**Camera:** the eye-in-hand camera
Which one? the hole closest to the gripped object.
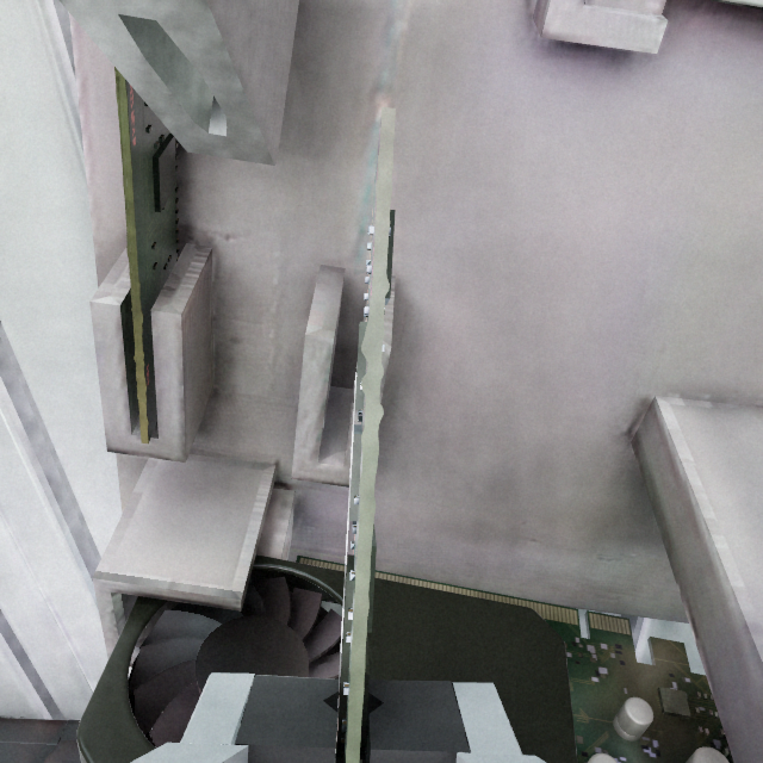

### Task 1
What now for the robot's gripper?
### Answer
Tilt the gripped object's rear end 5° left, pivoting on its leading end. Move the gripped object 21 mm left and 6 mm towards the camera. Then slide it straight in.
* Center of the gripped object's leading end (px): (382, 152)
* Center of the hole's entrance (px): (189, 89)
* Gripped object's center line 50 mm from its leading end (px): (358, 597)
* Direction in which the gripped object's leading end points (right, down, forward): [0.06, -1.00, -0.03]
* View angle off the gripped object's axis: 75°
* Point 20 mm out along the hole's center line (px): (162, 291)
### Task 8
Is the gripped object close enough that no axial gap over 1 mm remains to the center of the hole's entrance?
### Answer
Yes
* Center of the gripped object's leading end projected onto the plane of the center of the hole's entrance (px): (383, 144)
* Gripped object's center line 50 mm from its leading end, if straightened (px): (319, 591)
